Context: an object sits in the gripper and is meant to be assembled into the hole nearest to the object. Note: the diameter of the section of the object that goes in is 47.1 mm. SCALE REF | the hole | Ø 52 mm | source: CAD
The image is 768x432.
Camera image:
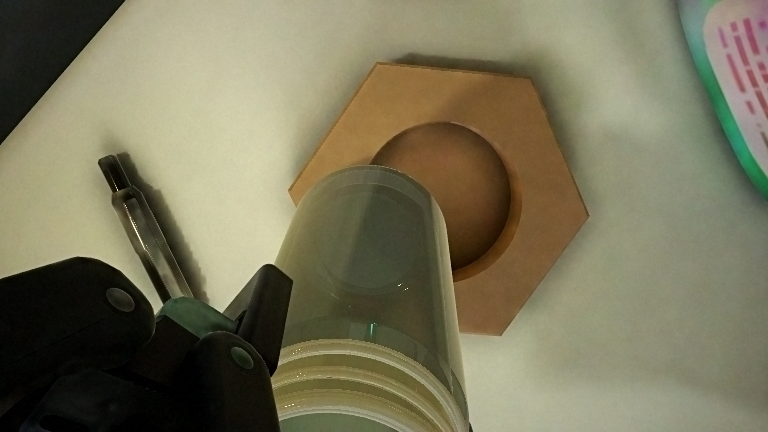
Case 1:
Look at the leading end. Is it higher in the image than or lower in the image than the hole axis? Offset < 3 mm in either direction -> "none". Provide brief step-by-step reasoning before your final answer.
Leading end at [369, 235], hole at [441, 203]
Gap along the axis ≈ 8.5 mm
Pushed straight in, it lands at [368, 230]
Its miss has a component of 26.7 px down in the image
Scale that way ≈ 3.12 px/mm
Offset = 26.7 / 3.12 = 8.6 mm
So: Lower
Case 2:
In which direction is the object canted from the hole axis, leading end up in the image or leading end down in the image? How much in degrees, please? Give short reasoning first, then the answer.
Leading end at [369, 235]
50 mm back along its center line: [358, 322]
If it were straight, that would be at [375, 271]
The difference has a component of 52.7 px down in the image
At about 4.14 px/mm, that's 52.7 / 4.14 = 12.7 mm
Its tail end leans asin(12.7 / 50) = 15° that way, so its leading end points up in the image
So: 15° up
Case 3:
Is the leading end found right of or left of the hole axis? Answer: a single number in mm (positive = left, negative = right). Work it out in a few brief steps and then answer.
Leading end at [369, 235], hole at [441, 203]
Gap along the axis ≈ 8.5 mm
Pushed straight in, it lands at [368, 230]
Its miss has a component of 72.5 px left
Scale that way ≈ 3.14 px/mm
Offset = 72.5 / 3.14 = 23.1 mm
So: +23.1
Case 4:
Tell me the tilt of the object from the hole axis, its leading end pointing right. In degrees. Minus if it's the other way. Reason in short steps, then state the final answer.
Leading end at [369, 235]
50 mm back along its center line: [358, 322]
If it were straight, that would be at [375, 271]
The difference has a component of 17.4 px left
At about 4.25 px/mm, that's 17.4 / 4.25 = 4.1 mm
Its tail end leans asin(4.1 / 50) = 5° that way, so its leading end points right
So: +5
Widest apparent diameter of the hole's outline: 164 px
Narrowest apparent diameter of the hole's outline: 160 px
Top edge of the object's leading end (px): [367, 163]
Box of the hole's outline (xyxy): [359, 121, 521, 283]
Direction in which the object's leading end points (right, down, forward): [0.03, -0.39, 0.92]
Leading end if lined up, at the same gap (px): [444, 207]
